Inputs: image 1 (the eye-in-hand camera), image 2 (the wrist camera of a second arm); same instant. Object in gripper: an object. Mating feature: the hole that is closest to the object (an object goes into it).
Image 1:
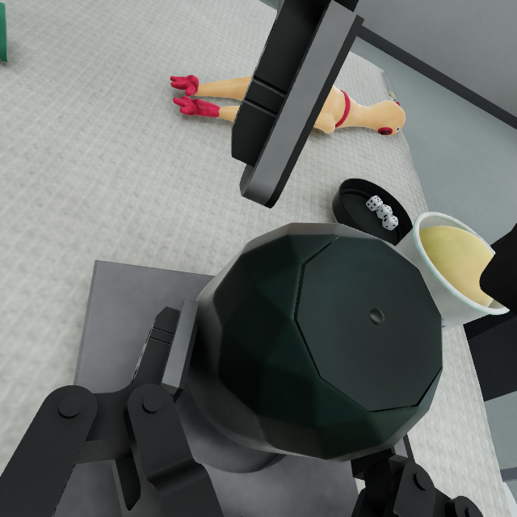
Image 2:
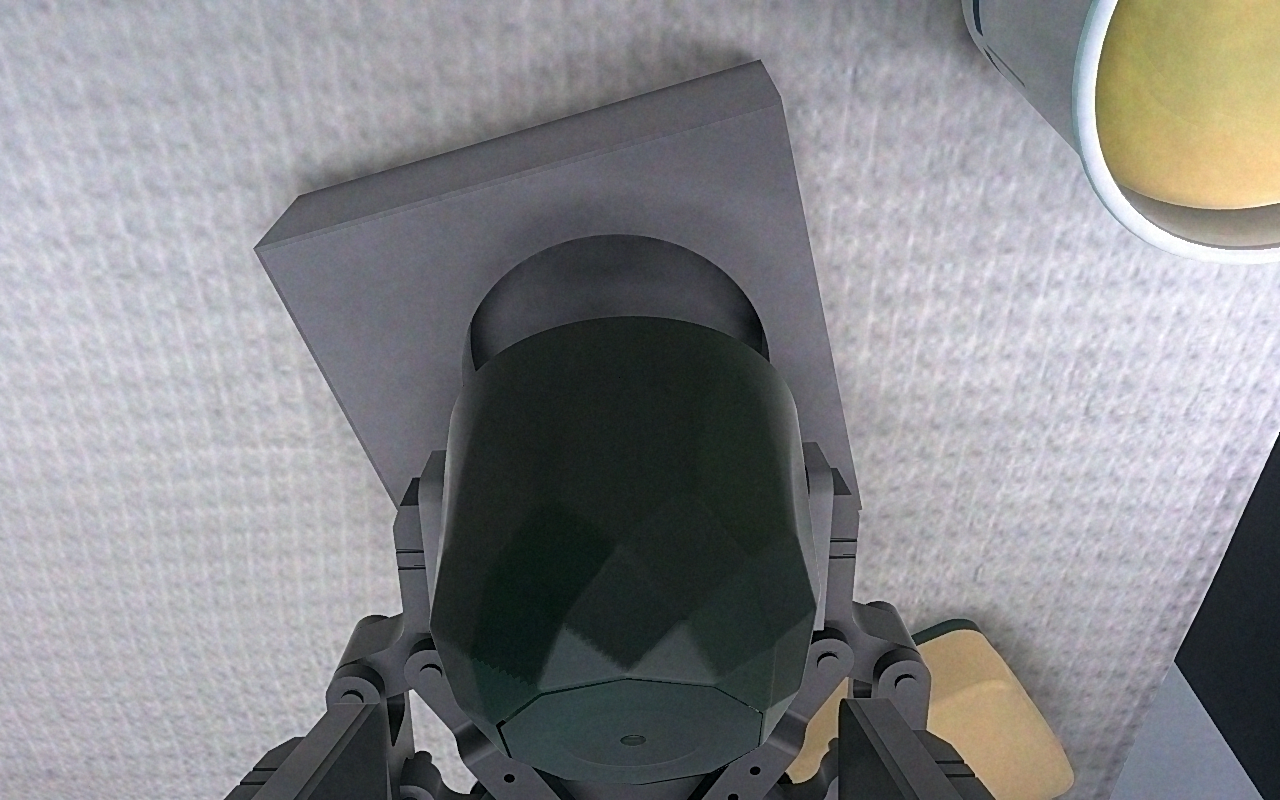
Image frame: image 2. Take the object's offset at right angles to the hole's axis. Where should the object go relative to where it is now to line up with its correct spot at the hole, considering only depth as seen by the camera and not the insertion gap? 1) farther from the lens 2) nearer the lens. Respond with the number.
1
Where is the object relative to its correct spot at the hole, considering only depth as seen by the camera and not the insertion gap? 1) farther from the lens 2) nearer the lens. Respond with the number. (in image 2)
2
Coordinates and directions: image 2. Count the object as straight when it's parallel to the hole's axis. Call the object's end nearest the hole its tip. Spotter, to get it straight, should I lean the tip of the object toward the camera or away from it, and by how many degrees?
Away from the camera, 16°
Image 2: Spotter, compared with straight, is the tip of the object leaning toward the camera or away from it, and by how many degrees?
Toward the camera, 16°
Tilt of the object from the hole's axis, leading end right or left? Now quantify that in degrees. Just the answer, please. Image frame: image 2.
1° left
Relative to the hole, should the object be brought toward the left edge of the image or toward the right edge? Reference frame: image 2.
It should be brought toward the left edge.
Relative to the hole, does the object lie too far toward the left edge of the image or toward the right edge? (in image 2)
It lies too far toward the right edge.
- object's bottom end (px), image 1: [273, 347]
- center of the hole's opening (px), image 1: [239, 378]
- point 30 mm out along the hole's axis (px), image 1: [266, 354]
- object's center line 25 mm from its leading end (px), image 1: [301, 339]
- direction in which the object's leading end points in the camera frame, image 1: [-0.36, 0.34, 0.87]
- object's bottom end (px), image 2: [625, 440]
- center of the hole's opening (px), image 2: [617, 378]
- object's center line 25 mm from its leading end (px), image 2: [627, 536]
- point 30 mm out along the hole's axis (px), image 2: [615, 448]
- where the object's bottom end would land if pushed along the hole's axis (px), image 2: [625, 367]
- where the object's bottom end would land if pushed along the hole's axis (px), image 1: [245, 373]
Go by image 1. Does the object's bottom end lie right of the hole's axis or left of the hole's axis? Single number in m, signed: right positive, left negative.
0.0026
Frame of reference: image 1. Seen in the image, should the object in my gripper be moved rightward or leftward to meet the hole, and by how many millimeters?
Leftward, 2.6 mm
